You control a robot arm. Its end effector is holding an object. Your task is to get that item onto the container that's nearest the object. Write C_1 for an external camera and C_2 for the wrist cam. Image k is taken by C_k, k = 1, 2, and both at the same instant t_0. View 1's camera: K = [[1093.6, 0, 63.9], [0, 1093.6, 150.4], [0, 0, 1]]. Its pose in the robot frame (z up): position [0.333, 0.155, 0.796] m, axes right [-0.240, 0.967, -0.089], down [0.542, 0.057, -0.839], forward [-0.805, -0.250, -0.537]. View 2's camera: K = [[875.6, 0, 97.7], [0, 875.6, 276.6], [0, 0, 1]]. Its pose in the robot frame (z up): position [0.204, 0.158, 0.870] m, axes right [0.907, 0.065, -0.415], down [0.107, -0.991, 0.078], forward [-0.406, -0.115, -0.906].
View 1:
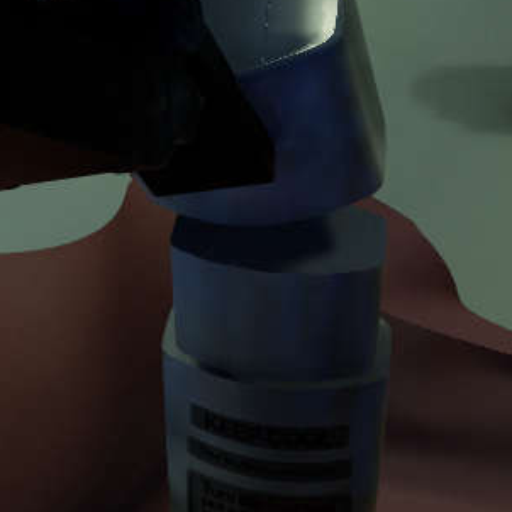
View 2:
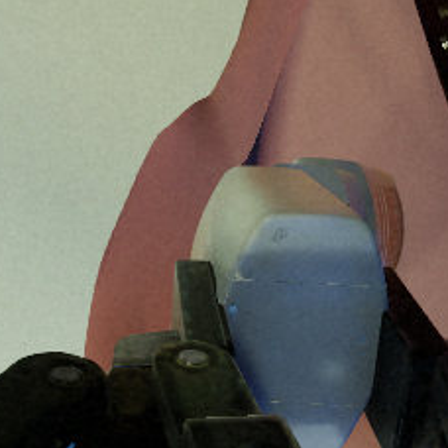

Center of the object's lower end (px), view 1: x=262, y=157
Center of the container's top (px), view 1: x=278, y=230
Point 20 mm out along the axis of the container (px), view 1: x=279, y=142
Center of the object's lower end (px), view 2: x=256, y=268
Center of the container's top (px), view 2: x=293, y=251
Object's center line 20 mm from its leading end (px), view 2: x=273, y=298
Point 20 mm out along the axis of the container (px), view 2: x=273, y=256
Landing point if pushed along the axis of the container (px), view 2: x=270, y=264
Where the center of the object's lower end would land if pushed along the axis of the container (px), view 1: x=261, y=213

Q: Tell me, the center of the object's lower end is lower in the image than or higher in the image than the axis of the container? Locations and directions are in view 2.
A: Lower

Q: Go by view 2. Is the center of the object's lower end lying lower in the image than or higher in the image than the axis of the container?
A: Lower

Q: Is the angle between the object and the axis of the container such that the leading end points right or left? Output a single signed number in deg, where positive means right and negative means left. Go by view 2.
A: -24

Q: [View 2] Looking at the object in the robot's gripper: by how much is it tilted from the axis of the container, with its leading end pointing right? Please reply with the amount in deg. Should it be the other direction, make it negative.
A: -24

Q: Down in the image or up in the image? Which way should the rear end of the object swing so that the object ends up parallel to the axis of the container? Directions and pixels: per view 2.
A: Up

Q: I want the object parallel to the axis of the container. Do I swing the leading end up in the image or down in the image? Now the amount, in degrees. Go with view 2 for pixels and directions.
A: 13° down

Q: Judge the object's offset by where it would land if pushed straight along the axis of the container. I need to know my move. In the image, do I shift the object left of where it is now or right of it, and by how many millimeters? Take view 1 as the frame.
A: Right of it, 3 mm
